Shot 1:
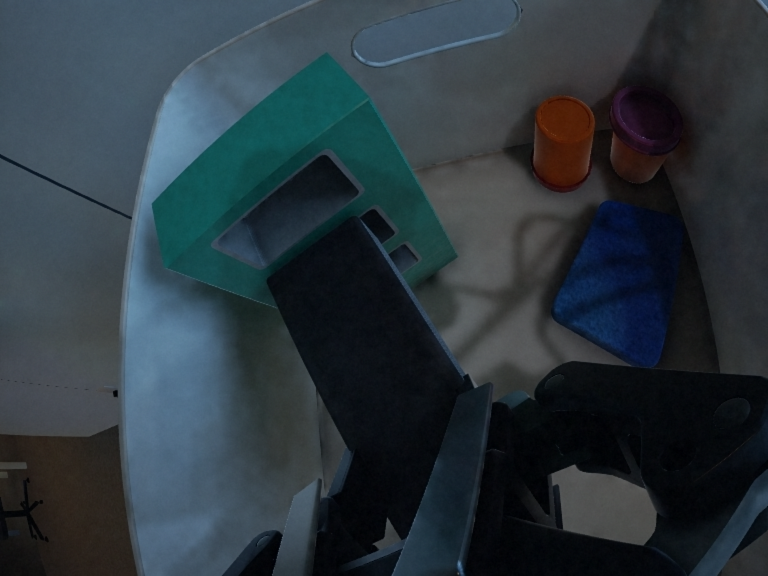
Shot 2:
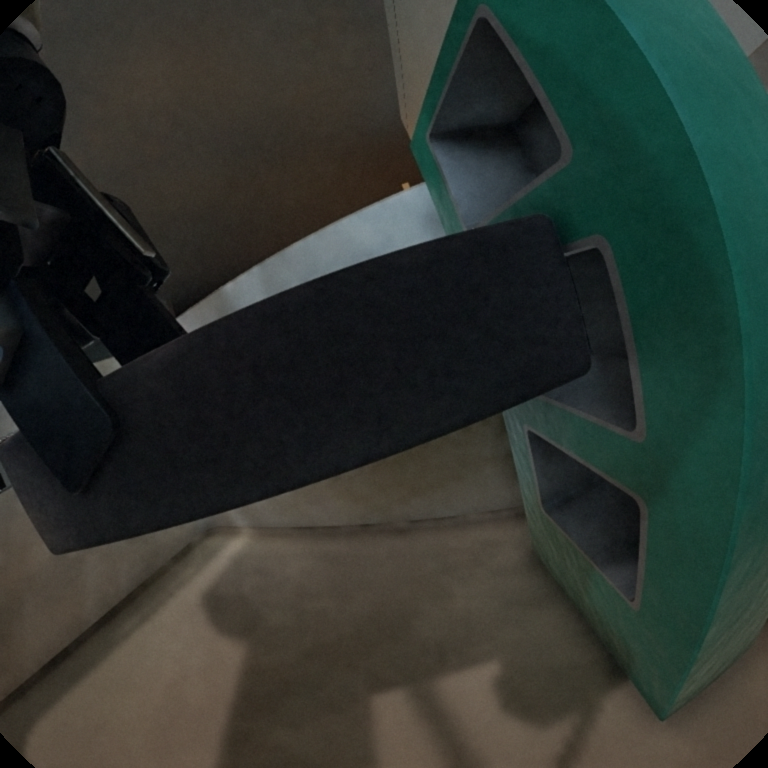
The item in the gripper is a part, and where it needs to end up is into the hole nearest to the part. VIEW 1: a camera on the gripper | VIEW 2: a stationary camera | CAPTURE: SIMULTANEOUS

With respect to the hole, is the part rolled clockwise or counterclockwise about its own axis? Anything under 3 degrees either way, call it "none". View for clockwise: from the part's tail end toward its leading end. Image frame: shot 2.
none
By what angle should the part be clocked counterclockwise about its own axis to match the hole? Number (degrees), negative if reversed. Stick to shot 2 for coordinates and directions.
+2.3
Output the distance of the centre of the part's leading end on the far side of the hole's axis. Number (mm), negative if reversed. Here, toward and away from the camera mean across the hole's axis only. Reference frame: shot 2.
+5.1
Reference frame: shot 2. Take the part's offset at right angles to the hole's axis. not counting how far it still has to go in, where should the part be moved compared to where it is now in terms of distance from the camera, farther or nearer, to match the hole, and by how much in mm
nearer, 5.1 mm
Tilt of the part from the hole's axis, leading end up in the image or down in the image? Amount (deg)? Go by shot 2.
up, 0.6 degrees
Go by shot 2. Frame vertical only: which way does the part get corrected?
Toward the bottom
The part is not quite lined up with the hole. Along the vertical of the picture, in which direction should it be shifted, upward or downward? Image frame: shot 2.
Downward
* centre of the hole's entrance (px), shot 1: (341, 253)
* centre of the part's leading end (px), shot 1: (321, 256)
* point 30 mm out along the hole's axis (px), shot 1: (371, 305)
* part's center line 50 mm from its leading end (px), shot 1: (374, 350)
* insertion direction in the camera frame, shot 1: [-0.48, -0.79, 0.38]
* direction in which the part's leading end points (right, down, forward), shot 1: [-0.49, -0.79, 0.38]
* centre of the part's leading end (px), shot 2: (518, 295)
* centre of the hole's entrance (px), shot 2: (546, 336)
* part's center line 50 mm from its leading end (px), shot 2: (304, 373)
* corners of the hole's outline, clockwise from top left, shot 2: (484, 279), (599, 242), (637, 435), (515, 384)
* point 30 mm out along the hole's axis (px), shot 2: (415, 384)
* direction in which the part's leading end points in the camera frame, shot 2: [0.94, -0.35, 0.02]
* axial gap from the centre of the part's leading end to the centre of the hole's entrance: 0.6 mm
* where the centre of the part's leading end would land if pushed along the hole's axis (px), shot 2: (520, 295)
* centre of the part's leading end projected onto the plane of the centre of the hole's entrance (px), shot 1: (321, 254)
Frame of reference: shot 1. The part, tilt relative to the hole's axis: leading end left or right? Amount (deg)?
left, 0.5 degrees
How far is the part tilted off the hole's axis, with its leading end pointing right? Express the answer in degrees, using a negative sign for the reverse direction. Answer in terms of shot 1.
-0.5
